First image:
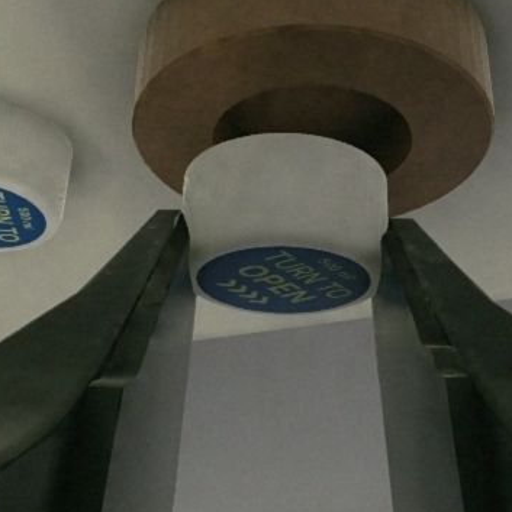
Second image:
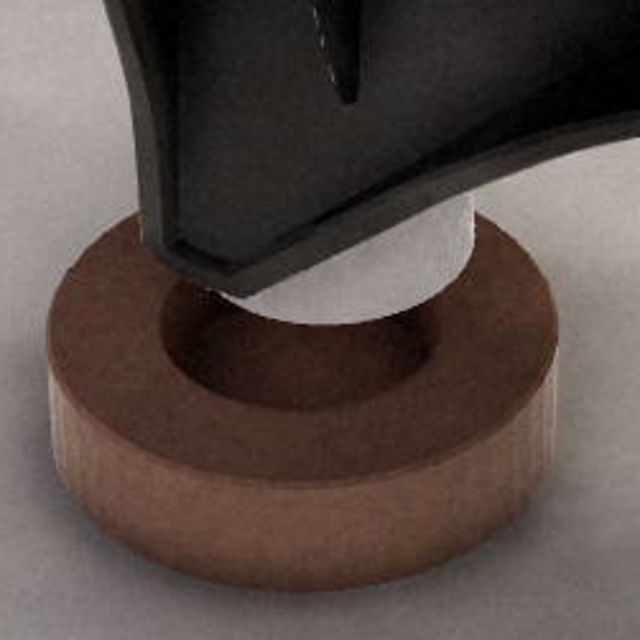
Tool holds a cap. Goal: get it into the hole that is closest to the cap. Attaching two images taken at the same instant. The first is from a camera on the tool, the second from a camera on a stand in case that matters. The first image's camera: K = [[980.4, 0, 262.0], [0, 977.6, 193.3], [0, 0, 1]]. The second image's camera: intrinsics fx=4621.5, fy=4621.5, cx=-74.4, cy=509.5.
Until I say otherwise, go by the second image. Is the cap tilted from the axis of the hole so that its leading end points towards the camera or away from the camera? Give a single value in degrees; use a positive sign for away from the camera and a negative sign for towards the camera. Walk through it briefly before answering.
If it were straight, the cap would be seen about 53° from end-on
It's seen about 54° from end-on
Its tail end leans 54 - 53 = 1° away from the camera, so its leading end points towards the camera
Final answer: -1
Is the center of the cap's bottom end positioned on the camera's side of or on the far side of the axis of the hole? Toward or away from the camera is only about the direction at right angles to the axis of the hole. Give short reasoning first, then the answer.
The second image: leading end at [335, 241], hole at [300, 320]
The first image: leading end at [285, 184], hole at [311, 144]
Let g be the gap along the axis, d the offset away from the second image's camera, and s the offset to the right in the second image
s ≈ 3.9 mm
In the second image it looks 8.4 mm out along the axis: 0.79 g + 0.62 d = 8.4
In the first image it looks -4.0 mm across the axis (right is positive): -0.9 d - 0.45 s = -4.0
Solving: g = 8.7 mm, d = 2.5 mm
Final answer: Far side
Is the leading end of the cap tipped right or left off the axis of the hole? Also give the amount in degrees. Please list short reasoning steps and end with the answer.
Leading end at [335, 241]
10 mm back along its center line: [330, 166]
If it were straight, that would be at [334, 167]
The difference has a component of 4.1 px left
At about 9.36 px/mm, that's 4.1 / 9.36 = 0.4 mm
Its tail end leans asin(0.4 / 10) = 2° that way, so its leading end points right
Final answer: Right, 2 deg
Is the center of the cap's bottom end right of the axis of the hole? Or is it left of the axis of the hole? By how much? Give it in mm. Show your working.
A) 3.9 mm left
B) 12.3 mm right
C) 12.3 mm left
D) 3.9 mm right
Leading end at [335, 241], hole at [300, 320]
Gap along the axis ≈ 8.8 mm
Pushed straight in, it lands at [335, 305]
Its miss has a component of 35.4 px right
Scale that way ≈ 9.15 px/mm
Offset = 35.4 / 9.15 = 3.9 mm
Final answer: D
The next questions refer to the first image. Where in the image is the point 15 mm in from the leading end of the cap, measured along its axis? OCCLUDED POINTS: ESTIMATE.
[283, 276]
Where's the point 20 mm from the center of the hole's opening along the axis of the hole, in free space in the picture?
[311, 258]
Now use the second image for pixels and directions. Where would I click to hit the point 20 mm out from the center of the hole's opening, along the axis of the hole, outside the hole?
[297, 172]
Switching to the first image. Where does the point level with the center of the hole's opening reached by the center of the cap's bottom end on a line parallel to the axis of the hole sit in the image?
[286, 135]
